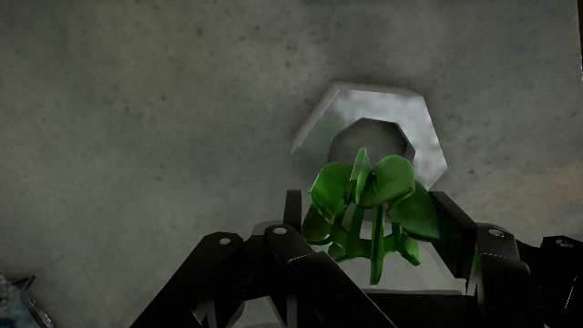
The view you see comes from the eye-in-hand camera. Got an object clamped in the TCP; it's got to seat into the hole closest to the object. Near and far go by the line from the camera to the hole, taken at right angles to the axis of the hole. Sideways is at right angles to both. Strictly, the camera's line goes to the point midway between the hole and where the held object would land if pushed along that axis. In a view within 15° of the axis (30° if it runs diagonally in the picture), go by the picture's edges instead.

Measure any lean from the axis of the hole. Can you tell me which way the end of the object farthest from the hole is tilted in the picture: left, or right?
Left
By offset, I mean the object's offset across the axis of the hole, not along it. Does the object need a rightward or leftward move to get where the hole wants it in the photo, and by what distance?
Rightward, 1 mm
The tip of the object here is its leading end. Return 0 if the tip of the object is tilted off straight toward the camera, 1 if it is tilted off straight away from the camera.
0
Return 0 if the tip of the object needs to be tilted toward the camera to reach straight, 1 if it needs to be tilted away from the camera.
1
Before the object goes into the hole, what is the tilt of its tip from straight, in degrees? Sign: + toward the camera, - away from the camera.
+5°
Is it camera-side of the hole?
No.
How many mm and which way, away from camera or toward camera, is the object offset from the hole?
2 mm away from the camera.
